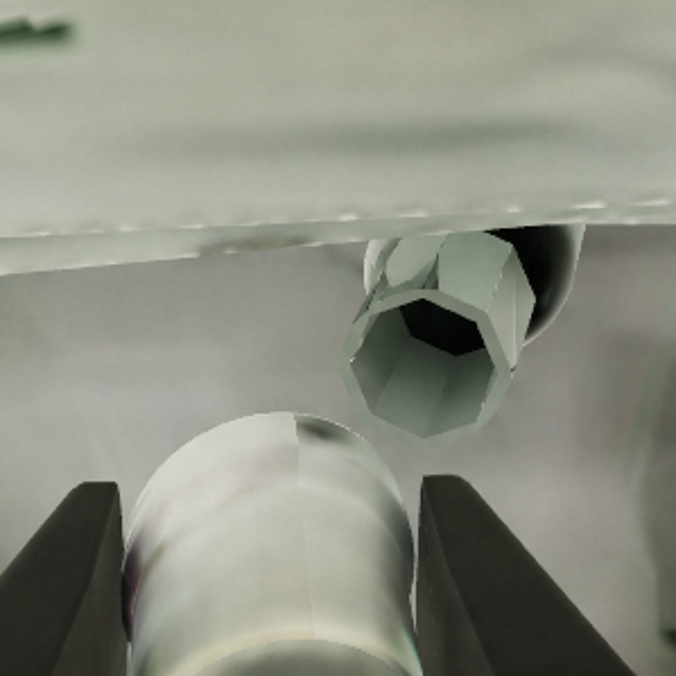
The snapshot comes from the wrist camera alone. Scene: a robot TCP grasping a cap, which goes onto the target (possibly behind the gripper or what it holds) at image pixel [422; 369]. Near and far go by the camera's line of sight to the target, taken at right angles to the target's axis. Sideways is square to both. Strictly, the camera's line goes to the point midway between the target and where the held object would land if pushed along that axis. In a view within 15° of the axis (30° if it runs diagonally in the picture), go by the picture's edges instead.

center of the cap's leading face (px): (263, 535)
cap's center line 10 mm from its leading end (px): (268, 602)
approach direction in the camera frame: [0.27, -0.22, 0.94]
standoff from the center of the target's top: 37.0 mm
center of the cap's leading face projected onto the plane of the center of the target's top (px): (363, 364)
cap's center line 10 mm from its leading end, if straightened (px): (226, 599)
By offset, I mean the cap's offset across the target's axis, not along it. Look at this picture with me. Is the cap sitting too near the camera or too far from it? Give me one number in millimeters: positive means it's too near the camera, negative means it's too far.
-2.5 mm
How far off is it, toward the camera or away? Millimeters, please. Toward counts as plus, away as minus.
-2.5 mm
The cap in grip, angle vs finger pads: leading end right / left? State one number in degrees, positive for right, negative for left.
-2.0
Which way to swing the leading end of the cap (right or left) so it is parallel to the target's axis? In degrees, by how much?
15.7° right
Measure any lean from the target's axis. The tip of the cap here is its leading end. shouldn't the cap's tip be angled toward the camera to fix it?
yes
